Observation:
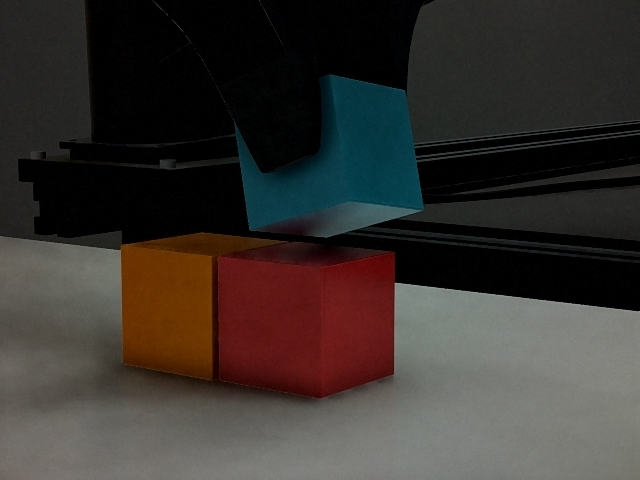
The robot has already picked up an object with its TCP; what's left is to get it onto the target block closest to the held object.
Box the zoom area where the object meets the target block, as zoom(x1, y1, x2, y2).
zoom(70, 10, 460, 400)
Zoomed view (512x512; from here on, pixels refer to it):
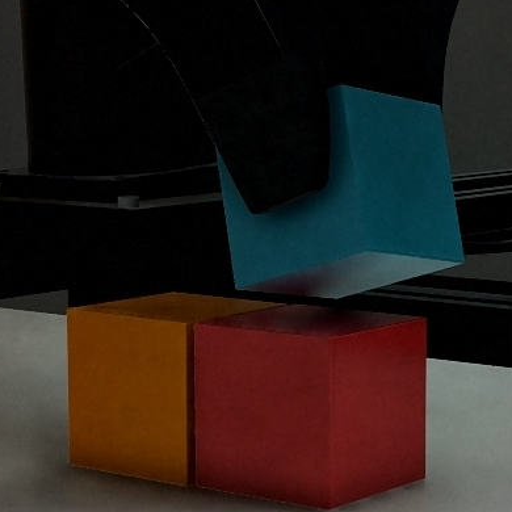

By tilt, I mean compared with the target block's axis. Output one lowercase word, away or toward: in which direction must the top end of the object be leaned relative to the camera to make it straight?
toward

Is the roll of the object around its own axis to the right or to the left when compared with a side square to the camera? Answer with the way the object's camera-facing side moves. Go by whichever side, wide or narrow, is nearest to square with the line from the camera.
Left

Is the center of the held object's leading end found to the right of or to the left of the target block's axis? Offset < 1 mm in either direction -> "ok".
Right

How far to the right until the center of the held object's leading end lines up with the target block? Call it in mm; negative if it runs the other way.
-9.5

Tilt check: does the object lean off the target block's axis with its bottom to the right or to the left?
Right

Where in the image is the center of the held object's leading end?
(351, 276)

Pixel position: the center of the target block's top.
(311, 319)

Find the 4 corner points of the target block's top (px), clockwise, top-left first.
(191, 322), (296, 303), (429, 316), (328, 338)

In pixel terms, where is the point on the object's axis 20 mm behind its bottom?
(339, 195)

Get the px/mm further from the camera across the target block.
0.6

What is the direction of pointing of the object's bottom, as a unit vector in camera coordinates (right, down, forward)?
[0.14, 0.97, -0.17]

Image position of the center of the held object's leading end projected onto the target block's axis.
(311, 277)

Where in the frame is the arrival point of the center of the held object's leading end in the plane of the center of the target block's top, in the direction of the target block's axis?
(351, 318)
